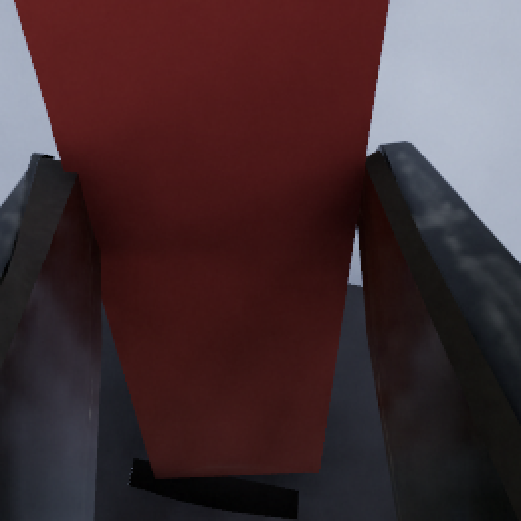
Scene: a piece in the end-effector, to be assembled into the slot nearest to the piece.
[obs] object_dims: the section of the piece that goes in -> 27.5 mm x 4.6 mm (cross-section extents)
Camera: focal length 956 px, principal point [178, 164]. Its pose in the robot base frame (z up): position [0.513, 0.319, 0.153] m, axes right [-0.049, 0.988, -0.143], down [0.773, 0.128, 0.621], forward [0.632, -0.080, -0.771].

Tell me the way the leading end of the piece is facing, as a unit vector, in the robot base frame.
[0.96, 0.09, -0.26]
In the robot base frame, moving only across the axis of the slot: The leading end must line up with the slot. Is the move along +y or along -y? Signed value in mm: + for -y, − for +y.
2
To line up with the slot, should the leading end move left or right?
left
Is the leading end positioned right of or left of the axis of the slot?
right
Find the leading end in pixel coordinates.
[236, 464]
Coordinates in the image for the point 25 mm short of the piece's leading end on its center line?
[230, 406]
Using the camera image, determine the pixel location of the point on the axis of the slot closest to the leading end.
[222, 463]
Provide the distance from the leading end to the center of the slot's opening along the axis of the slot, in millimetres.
9
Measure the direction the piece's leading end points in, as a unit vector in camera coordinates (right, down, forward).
[0.08, 0.59, 0.80]
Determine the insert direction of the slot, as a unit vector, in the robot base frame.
[1.00, -0.09, 0.00]
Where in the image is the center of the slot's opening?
[214, 490]
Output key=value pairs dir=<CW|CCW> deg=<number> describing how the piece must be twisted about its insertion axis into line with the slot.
dir=CW deg=9
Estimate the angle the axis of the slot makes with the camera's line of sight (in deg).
33
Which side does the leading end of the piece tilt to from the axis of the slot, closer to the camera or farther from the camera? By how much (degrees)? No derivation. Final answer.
17° farther
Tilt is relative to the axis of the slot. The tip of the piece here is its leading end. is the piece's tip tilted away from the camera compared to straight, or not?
yes
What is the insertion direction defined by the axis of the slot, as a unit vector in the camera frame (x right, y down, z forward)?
[-0.13, 0.76, 0.64]
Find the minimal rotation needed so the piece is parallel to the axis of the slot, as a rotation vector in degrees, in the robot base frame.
[-1, -15, -10]
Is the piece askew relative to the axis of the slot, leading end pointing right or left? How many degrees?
8° right
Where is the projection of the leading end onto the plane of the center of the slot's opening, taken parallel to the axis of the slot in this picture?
[227, 492]
